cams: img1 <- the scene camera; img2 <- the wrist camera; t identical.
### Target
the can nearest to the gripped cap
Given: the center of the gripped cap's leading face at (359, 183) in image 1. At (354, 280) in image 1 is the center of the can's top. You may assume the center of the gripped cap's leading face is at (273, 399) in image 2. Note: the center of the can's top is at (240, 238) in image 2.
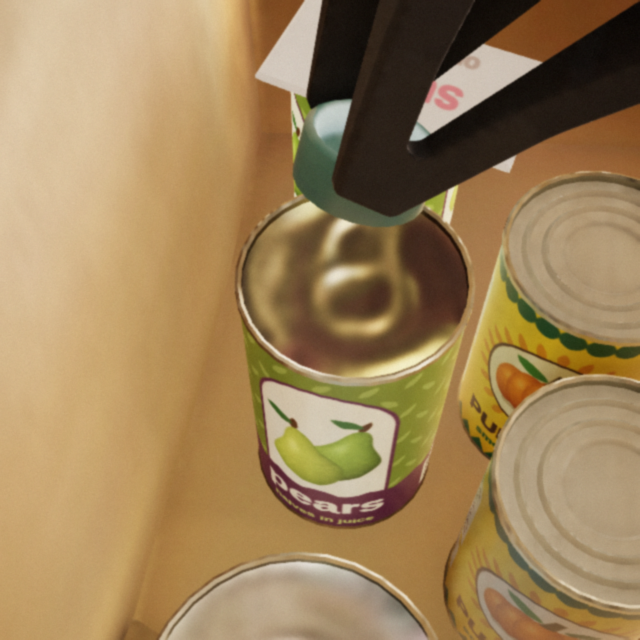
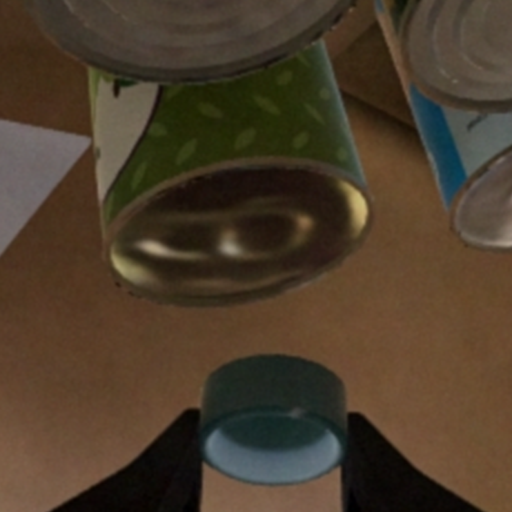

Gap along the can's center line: 35.3 mm
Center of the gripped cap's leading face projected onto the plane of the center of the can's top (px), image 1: (353, 282)
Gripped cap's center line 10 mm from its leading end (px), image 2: (273, 443)
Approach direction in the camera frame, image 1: [0.00, 0.53, 0.85]
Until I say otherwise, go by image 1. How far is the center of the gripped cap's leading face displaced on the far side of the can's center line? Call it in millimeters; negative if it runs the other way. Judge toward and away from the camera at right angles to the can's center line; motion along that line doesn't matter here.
-0.4
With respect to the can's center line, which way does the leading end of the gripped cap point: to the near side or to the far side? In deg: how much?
16 deg to the near side
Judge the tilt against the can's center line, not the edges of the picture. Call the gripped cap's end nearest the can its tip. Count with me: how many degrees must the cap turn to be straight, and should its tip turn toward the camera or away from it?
16 degrees, away from the camera.
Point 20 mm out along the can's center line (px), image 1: (357, 228)
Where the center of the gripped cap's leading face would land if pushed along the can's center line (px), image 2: (241, 239)
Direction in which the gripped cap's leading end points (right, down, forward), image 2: [0.00, -0.72, 0.69]
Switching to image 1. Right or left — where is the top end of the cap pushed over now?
It is pushed over to the right.
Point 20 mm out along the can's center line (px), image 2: (257, 325)
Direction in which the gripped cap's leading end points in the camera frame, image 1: [-0.23, 0.71, 0.66]
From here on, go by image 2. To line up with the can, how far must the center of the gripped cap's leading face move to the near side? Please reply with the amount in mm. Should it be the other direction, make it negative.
0.4
